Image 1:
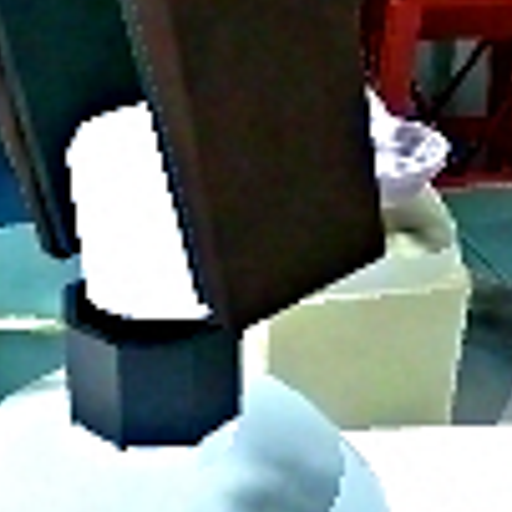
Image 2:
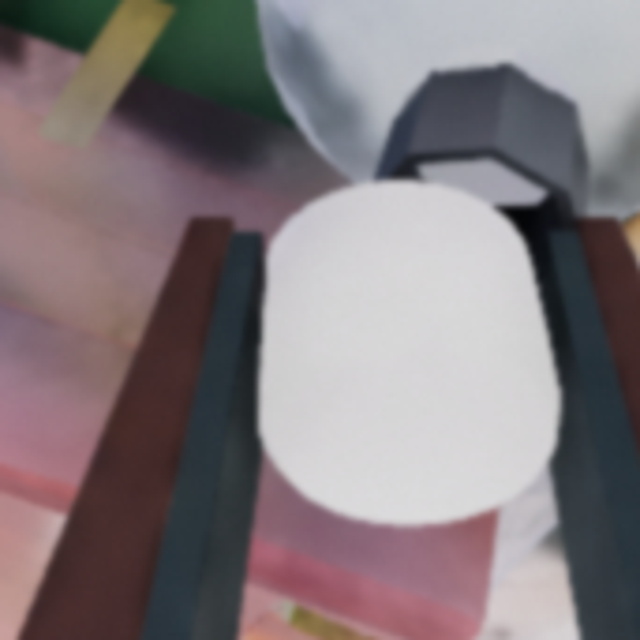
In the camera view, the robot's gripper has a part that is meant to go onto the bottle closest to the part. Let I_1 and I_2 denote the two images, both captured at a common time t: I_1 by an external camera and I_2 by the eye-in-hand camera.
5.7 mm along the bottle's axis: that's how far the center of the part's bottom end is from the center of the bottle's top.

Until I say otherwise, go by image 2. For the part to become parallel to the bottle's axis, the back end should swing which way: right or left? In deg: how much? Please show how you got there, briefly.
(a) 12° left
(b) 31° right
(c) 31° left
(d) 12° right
Leading end at [397, 281]
10 mm back along its center line: [399, 359]
If it were straight, that would be at [377, 357]
The difference has a component of 22.2 px right
At about 10.4 px/mm, that's 22.2 / 10.4 = 2.1 mm
Its back end leans asin(2.1 / 10) = 12° that way, so its leading end points left
=> a
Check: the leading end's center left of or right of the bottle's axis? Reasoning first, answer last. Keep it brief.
Leading end at [397, 281], bottle at [472, 231]
Gap along the axis ≈ 5.7 mm
Pushed straight on, it lands at [407, 242]
Its miss has a component of 60.4 px left
Scale that way ≈ 9.33 px/mm
Offset = 60.4 / 9.33 = 6.5 mm
=> left
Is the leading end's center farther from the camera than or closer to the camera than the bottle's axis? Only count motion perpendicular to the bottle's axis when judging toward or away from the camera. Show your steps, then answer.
Image 2: leading end at [397, 281], bottle at [472, 231]
Image 1: leading end at [204, 274], bottle at [151, 300]
Let g be the gap along the axis, d the offset away from image 2's camera, and s the offset to the right in image 2
s ≈ -6.5 mm
In image 2 it looks 6.6 mm out along the axis: 0.7 g + 0.71 d + 0.03 s = 6.6
In image 1 it looks 6.3 mm across the axis (right is positive): 0.91 d - 0.42 s = 6.3
Solving: g = 5.7 mm, d = 3.9 mm
=> farther
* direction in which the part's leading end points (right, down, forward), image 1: [0.16, 0.92, 0.36]
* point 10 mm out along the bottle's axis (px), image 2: [458, 302]
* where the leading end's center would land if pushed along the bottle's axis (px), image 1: [204, 316]
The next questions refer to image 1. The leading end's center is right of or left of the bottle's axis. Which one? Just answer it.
right
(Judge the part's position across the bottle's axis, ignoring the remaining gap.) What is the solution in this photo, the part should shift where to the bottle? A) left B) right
A
